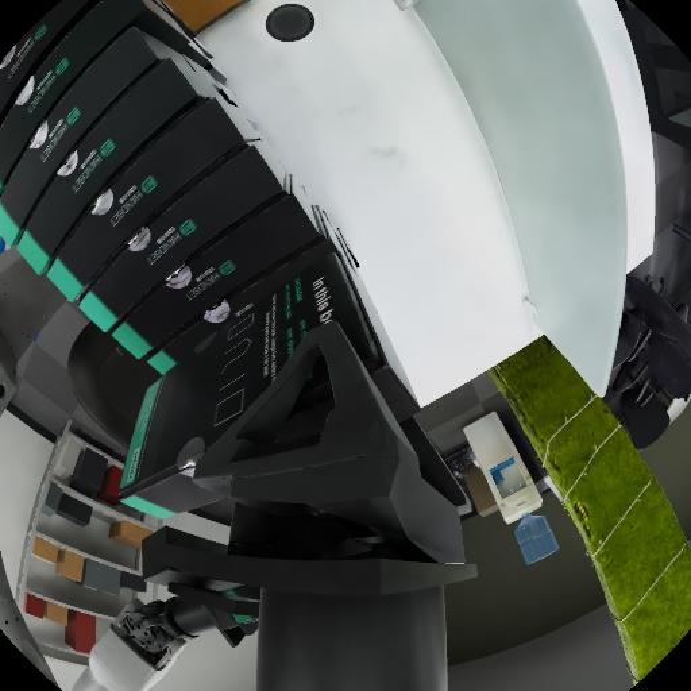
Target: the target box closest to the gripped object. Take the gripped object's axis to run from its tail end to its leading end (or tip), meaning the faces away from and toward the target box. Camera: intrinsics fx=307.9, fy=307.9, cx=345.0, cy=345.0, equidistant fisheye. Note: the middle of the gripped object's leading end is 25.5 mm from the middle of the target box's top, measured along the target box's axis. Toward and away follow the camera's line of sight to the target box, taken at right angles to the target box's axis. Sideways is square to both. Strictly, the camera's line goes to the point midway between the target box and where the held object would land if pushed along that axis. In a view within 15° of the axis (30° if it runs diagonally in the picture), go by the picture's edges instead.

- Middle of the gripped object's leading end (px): x=238, y=344
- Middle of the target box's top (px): x=233, y=320
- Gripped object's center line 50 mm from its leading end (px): x=232, y=394
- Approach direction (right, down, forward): [-0.17, -0.63, 0.76]
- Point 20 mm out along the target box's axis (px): x=230, y=335
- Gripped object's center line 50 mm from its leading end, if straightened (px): x=231, y=393
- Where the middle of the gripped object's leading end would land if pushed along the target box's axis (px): x=242, y=324

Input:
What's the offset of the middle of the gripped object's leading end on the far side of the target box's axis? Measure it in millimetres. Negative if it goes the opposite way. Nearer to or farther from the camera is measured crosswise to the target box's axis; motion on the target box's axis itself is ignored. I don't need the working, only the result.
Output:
+2

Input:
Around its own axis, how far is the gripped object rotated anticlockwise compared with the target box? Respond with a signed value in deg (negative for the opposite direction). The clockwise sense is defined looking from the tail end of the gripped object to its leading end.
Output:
+3

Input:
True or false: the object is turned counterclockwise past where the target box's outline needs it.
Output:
True
